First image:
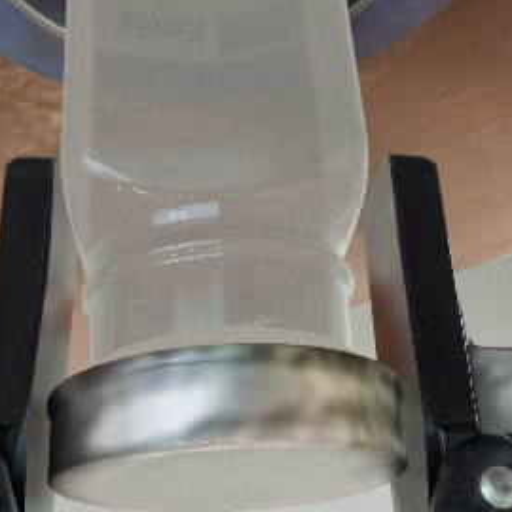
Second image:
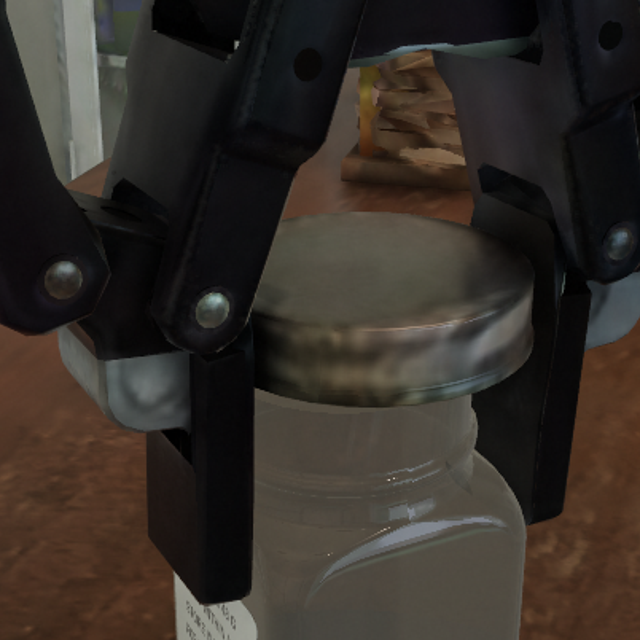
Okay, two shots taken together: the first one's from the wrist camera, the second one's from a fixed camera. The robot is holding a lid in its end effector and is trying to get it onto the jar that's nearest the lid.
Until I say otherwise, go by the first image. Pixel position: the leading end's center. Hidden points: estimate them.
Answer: [224, 398]
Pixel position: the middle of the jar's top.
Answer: [222, 374]
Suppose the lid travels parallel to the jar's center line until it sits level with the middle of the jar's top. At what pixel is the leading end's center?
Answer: [222, 360]
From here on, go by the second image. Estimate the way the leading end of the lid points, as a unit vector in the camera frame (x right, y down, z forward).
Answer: [0.01, 0.90, 0.44]
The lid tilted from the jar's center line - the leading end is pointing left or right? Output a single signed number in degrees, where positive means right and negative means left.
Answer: -0.3
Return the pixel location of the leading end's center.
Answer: [366, 335]
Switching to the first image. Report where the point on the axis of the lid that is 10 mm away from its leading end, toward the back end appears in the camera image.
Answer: [228, 478]
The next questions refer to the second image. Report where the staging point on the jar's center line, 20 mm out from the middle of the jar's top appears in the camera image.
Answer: [345, 219]
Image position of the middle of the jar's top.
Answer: [343, 352]
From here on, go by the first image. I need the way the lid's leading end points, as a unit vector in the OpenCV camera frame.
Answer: [-0.04, -0.87, 0.50]
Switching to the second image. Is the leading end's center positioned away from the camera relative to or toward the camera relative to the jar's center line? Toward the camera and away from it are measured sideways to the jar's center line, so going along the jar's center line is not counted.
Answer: Toward
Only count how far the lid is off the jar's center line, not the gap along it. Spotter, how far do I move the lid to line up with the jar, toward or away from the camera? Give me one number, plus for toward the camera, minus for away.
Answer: -5.2 mm
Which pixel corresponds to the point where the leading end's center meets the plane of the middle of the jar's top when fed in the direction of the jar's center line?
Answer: [365, 368]
